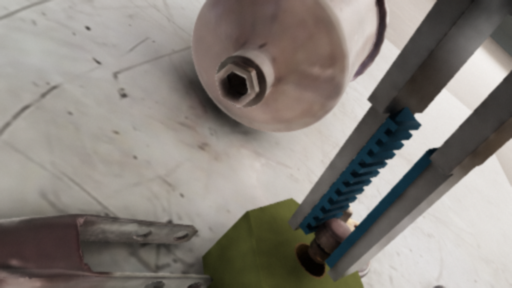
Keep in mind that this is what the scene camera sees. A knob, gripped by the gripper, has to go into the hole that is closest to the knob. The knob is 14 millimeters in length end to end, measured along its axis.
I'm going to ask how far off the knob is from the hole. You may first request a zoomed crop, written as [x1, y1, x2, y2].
[260, 188, 360, 288]
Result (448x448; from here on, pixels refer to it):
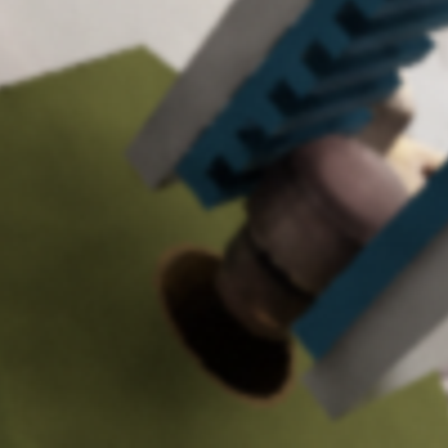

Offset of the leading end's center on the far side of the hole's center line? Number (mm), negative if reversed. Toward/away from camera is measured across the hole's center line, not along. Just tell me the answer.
-1.8

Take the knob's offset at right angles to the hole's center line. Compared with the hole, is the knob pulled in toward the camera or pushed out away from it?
Pulled in

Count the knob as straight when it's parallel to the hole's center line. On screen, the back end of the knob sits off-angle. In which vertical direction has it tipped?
Up

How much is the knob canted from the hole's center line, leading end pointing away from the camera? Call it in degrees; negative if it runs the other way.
3

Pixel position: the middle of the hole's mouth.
[228, 320]

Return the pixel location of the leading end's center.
[256, 300]

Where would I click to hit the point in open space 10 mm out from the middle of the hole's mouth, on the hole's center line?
[314, 250]

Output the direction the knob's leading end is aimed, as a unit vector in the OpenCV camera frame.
[-0.48, 0.72, 0.50]

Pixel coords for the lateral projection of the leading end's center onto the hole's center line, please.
[265, 290]

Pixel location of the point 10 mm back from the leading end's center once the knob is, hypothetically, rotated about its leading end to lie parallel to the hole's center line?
[344, 226]

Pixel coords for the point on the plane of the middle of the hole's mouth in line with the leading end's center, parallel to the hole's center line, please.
[219, 330]

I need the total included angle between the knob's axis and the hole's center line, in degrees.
7°
